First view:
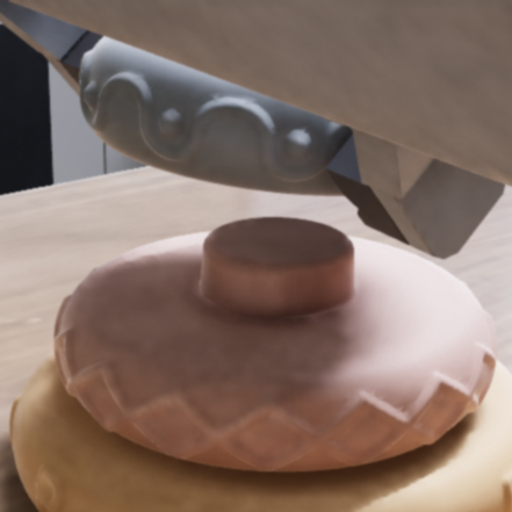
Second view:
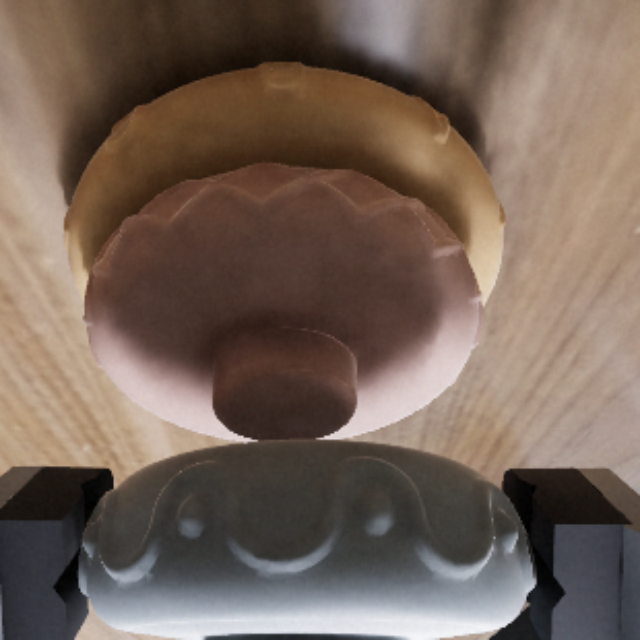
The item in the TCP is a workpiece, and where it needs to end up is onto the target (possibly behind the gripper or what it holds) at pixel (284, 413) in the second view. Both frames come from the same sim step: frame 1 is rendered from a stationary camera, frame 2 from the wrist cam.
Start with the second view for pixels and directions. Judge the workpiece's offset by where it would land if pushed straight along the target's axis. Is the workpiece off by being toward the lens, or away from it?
Toward the lens, 2 mm.
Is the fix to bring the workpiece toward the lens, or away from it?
Away from the lens, 2 mm.
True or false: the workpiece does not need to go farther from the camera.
False
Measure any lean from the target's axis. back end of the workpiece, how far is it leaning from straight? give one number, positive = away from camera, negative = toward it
+7°
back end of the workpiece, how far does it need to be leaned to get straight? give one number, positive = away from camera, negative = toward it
-7°
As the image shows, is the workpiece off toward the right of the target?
Yes
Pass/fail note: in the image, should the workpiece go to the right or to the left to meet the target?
To the left
